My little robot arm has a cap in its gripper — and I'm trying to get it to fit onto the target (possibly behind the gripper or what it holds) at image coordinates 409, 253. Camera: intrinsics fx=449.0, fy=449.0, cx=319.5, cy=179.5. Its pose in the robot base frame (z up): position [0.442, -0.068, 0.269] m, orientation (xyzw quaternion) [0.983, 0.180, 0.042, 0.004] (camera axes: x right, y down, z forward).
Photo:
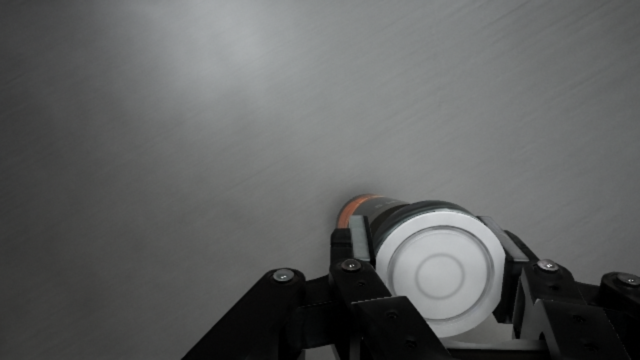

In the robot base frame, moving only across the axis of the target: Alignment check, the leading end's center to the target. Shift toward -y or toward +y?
-y
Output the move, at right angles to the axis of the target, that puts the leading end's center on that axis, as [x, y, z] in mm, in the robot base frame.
[5.1, -3.1, 0.0]
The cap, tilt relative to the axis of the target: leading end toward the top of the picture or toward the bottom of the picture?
up
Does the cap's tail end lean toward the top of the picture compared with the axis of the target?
no
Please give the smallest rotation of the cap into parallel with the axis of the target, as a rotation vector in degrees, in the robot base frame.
[-12, 0, 0]
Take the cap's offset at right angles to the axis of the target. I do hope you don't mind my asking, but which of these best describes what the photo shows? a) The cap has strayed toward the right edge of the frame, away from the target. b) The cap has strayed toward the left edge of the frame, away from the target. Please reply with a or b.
b
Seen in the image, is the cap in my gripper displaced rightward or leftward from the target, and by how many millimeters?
Leftward, 4 mm
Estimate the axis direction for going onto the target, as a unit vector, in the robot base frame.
[0.00, 0.00, -1.00]
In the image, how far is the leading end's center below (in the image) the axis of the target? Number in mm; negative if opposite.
-5
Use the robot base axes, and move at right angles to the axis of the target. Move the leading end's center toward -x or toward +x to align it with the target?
+x
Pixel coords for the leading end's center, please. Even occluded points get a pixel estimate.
[429, 260]
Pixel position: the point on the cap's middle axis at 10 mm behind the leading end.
[437, 273]
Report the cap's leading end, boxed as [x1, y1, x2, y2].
[368, 200, 492, 316]
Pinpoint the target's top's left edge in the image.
[359, 253]
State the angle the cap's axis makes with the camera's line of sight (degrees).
26
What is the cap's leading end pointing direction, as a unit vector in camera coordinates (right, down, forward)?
[0.00, -0.22, 0.98]
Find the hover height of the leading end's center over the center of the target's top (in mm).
37
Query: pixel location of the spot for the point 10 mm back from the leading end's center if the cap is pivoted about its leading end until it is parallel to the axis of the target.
[440, 266]
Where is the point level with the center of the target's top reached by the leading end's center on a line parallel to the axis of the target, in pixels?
[400, 241]
